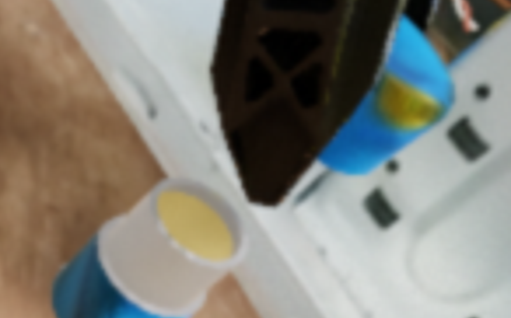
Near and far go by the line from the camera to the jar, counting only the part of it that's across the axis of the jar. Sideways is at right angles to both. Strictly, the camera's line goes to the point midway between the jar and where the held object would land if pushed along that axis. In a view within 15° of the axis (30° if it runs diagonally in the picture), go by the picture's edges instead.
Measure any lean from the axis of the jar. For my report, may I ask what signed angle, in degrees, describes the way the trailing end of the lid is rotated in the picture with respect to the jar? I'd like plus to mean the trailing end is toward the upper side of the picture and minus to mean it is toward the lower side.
-5°
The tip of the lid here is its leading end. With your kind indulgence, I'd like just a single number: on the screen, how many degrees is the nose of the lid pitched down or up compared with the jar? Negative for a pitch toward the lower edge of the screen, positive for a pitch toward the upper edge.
+5°
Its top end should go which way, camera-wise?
Toward the camera.
